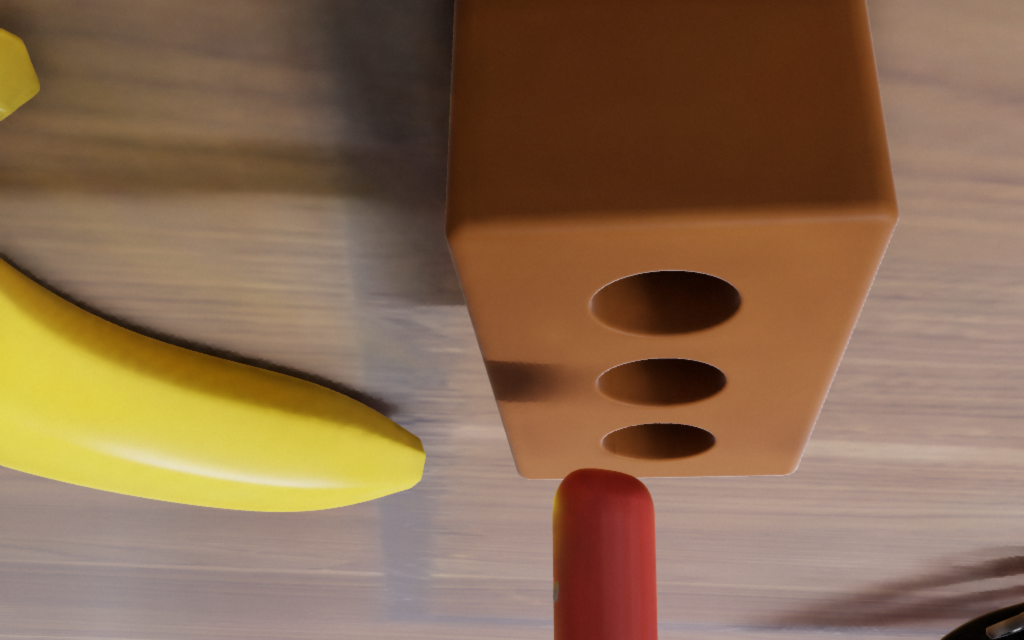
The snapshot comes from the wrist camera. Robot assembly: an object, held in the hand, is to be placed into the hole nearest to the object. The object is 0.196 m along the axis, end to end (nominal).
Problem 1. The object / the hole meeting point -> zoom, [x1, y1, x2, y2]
[330, 240, 730, 640]
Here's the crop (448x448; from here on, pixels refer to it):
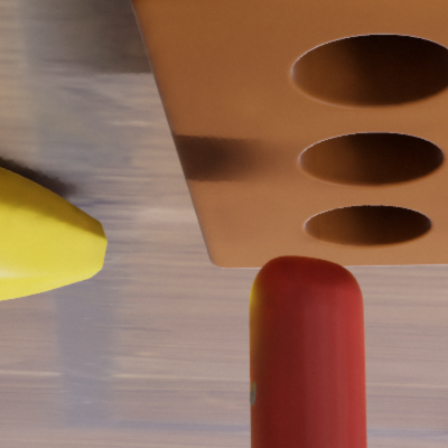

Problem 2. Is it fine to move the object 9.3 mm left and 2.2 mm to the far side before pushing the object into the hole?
Not yet. That move goes the wrong way. Tilt the object's tail end 5° right, pivoting on its leading end. Move the object 9.3 mm right and 2.2 mm to the far side. Then push it straight in.

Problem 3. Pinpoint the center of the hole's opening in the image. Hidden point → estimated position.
(370, 161)

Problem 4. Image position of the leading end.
(305, 261)

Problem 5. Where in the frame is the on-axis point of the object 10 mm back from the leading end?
(300, 334)

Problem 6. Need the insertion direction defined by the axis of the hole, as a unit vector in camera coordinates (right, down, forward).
[0.01, -0.90, 0.44]

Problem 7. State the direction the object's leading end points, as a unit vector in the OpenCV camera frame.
[0.10, -0.89, 0.44]

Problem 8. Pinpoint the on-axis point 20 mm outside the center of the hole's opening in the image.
(377, 299)

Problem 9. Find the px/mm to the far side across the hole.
2.8

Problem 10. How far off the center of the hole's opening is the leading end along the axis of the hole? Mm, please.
15.2 mm

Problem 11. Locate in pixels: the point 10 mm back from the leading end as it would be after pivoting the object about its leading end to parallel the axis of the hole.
(307, 335)
